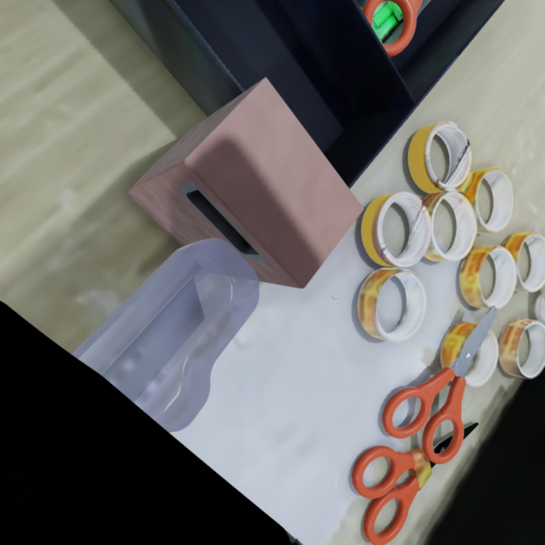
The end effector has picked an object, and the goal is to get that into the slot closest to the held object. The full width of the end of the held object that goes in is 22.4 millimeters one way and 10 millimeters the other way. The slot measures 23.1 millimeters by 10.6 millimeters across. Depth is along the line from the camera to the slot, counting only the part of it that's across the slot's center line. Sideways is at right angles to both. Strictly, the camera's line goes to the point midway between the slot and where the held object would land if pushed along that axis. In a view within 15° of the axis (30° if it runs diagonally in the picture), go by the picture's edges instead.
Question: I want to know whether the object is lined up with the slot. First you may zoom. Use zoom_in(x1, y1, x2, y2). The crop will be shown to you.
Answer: zoom_in(0, 100, 340, 440)
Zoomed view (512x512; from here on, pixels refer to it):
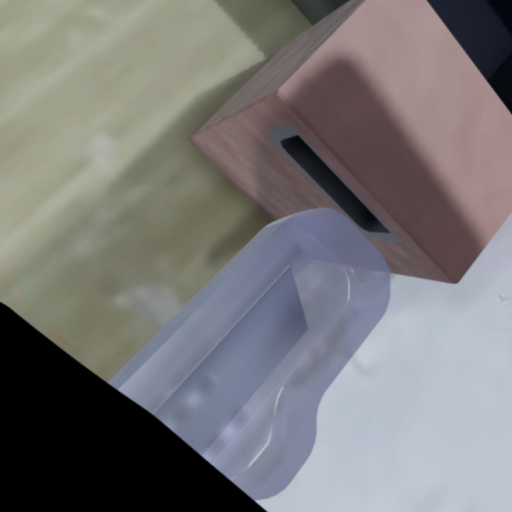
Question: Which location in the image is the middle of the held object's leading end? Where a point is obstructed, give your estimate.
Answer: (351, 241)
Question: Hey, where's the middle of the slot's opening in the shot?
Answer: (333, 187)
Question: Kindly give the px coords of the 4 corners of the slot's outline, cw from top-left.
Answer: (276, 141), (298, 134), (390, 233), (364, 231)
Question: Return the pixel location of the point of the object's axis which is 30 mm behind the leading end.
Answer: (228, 382)
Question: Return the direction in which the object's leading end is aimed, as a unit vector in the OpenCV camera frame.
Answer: [0.53, -0.68, 0.50]
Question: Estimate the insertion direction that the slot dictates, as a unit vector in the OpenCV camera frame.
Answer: [0.60, -0.75, 0.29]
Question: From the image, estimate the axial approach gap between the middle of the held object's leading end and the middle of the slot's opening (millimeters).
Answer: 6.6 mm
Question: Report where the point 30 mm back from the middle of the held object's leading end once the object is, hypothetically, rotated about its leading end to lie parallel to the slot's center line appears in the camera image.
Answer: (228, 388)
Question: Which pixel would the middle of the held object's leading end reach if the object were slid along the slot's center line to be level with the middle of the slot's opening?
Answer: (375, 212)
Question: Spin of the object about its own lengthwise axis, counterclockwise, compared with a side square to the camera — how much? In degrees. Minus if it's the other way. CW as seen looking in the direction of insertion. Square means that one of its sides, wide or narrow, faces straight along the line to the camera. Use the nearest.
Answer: -19
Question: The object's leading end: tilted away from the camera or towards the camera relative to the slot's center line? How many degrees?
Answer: Away, 13 deg
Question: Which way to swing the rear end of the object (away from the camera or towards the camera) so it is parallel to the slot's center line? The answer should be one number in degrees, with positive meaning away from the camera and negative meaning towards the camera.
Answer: 13
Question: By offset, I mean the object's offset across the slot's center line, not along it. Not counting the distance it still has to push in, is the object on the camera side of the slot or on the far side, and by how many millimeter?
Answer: On the camera side, 4.6 mm.
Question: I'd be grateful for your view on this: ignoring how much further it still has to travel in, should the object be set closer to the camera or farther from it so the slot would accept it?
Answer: farther
